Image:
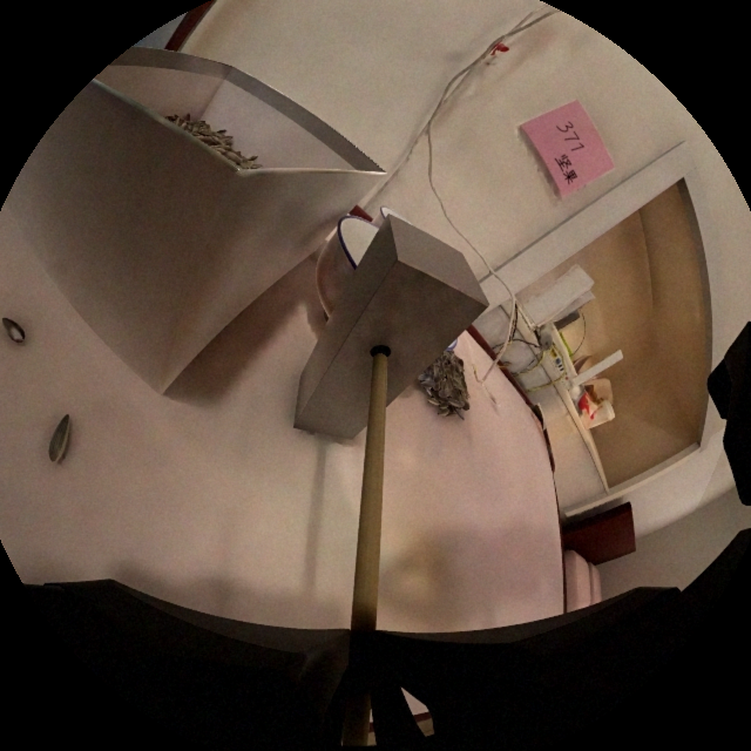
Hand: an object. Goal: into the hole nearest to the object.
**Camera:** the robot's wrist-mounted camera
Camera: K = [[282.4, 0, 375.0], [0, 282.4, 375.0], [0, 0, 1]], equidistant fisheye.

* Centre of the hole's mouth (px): (380, 352)
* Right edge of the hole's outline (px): (390, 351)
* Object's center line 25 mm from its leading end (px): (377, 412)
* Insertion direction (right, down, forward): [-0.04, -0.80, 0.60]
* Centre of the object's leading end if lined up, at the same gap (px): (380, 355)
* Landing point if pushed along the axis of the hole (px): (380, 353)

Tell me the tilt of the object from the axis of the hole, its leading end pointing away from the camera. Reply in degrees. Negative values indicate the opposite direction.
-1.1
